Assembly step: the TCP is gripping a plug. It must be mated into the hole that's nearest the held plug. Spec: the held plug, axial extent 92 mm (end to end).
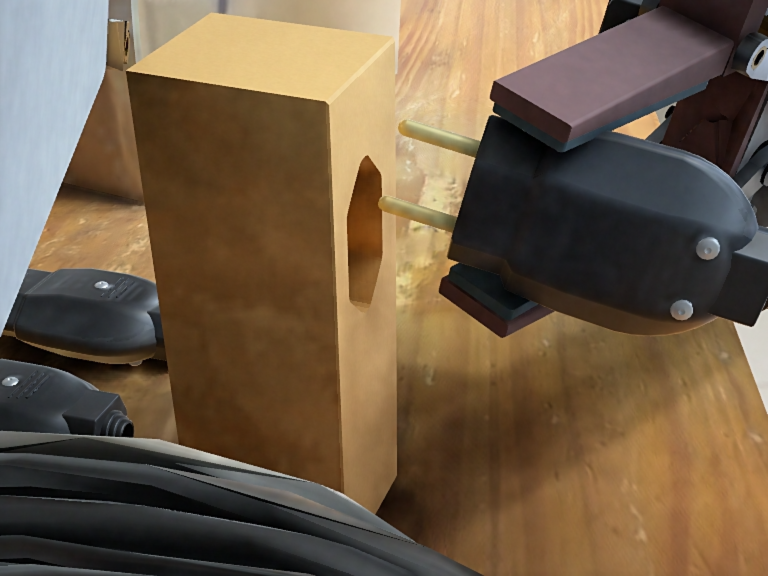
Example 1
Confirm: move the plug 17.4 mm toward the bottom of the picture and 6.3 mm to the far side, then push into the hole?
Not yet. Swing the plug's back end 7° toward the top of the picture and 13° to the near side, pivoting on its leading end. Then make that move, and guide it straight in.
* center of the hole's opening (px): [365, 237]
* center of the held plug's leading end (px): [388, 163]
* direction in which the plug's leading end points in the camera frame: [-0.95, -0.30, 0.07]
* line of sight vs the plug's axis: 84°
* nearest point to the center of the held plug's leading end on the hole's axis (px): [384, 240]
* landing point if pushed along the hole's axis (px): [369, 160]
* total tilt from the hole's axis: 15°
